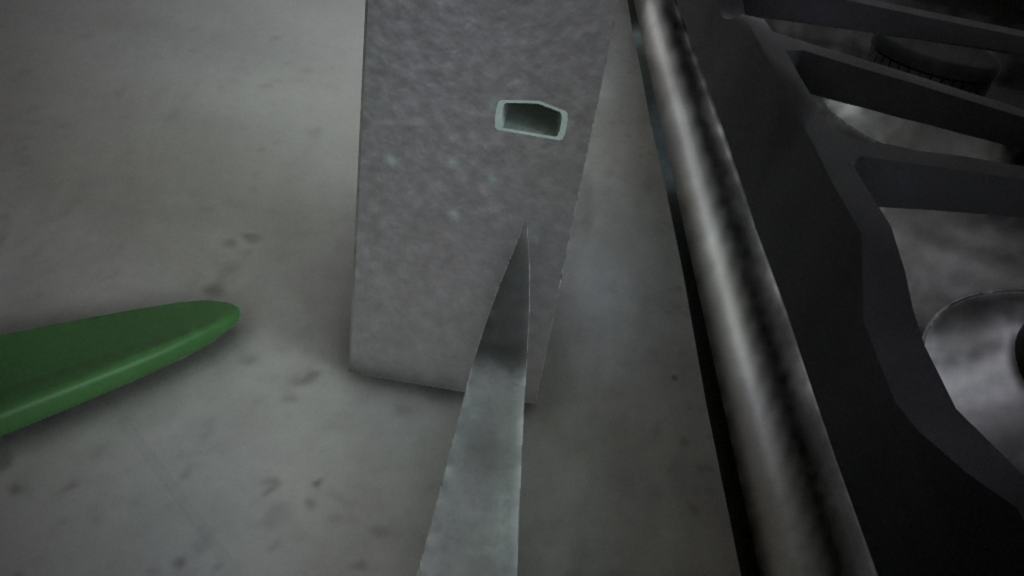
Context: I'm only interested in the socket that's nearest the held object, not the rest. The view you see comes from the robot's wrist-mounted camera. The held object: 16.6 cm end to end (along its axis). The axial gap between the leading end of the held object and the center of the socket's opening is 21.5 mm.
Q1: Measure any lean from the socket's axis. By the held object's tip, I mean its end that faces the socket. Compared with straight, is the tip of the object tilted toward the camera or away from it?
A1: The tip is tilted 2° toward the camera.
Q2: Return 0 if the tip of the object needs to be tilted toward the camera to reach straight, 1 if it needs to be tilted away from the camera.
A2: 1
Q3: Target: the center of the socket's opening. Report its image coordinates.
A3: (531, 117)
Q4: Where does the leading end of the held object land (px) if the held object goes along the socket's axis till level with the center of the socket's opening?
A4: (536, 155)
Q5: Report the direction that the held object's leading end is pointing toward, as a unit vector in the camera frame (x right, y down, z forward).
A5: [0.09, -0.57, 0.82]
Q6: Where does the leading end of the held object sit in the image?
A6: (525, 223)
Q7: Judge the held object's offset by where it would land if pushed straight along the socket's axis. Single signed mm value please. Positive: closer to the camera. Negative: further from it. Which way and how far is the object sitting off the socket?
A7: -5.9
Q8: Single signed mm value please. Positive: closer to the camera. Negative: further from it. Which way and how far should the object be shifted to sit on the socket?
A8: 5.9
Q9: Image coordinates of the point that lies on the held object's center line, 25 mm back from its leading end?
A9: (507, 339)
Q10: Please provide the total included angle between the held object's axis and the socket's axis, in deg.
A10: 2
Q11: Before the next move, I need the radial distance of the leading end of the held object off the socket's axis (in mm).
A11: 6.2
